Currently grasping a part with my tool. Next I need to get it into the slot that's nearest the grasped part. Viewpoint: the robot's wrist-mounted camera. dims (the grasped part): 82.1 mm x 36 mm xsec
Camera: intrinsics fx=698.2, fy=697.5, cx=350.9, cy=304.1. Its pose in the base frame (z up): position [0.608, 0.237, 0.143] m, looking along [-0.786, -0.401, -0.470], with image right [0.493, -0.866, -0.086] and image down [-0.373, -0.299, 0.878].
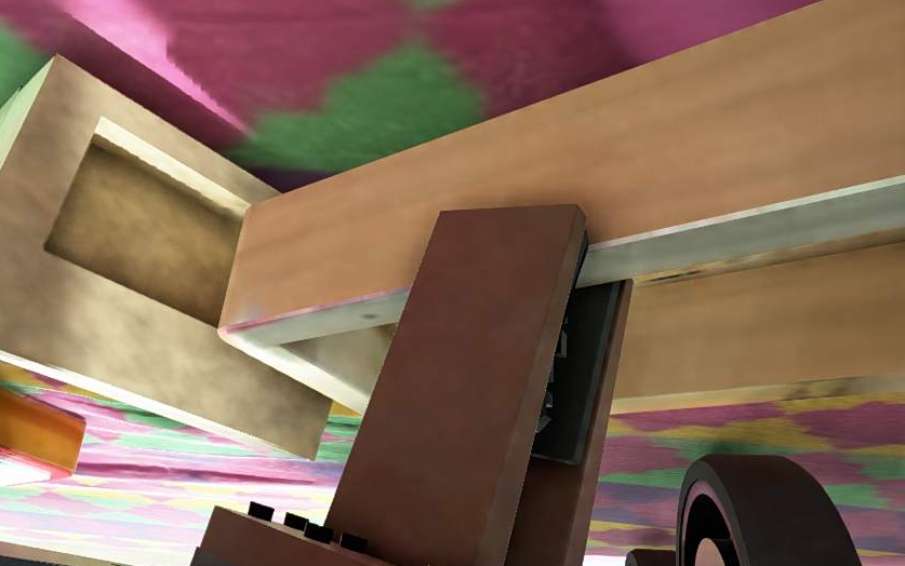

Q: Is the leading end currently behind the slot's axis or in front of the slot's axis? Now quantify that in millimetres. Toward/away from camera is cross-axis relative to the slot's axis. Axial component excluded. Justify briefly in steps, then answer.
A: Leading end at (321, 332), slot at (212, 253)
Gap along the axis ≈ 12.8 mm
Pushed straight in, it lands at (297, 332)
Its miss has a component of 76.9 px away from the viewer
Scale that way ≈ 2.88 px/mm
Offset = 76.9 / 2.88 = 26.7 mm
Answer: 26.7 mm behind

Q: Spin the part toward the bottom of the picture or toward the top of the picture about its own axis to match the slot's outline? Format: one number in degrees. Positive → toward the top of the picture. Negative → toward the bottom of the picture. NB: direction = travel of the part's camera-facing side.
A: -1

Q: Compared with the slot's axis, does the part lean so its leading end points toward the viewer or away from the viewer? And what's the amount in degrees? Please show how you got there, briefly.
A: If it were straight, the part would be seen about 37° from end-on
It's seen about 51° from end-on
Its back end leans 51 - 37 = 14° away from the viewer, so its leading end points toward the viewer
Answer: 14° toward

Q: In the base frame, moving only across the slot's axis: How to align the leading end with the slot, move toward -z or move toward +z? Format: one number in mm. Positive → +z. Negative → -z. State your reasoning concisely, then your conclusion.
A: Move toward the bottom of the picture ≈ -25.5 mm, along [-0.35, -0.38, 0.86]
Move away from the viewer ≈ -26.7 mm, along [-0.09, -0.90, -0.44]
z: -25.5 × 0.86 + -26.7 × -0.44 = -10.2 mm
Answer: -10.2

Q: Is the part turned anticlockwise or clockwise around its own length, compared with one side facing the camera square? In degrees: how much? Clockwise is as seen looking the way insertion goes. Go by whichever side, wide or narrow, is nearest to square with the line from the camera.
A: 30° clockwise

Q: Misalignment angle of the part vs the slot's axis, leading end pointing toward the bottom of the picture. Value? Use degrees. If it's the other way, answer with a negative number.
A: 7

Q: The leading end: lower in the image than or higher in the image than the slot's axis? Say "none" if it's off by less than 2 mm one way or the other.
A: lower

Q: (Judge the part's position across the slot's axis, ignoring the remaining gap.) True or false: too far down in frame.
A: True

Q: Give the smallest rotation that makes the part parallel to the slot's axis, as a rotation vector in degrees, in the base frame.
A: [-6, -12, 9]

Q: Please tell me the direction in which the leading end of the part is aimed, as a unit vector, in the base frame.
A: [-0.91, 0.40, -0.06]

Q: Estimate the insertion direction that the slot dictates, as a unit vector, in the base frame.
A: [-0.93, 0.23, -0.28]
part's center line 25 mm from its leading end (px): (391, 318)
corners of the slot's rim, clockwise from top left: (101, 115), (339, 257), (304, 367), (41, 249)
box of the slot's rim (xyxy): [41, 115, 339, 367]
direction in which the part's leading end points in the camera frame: [-0.79, 0.17, 0.59]
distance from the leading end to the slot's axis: 36.9 mm
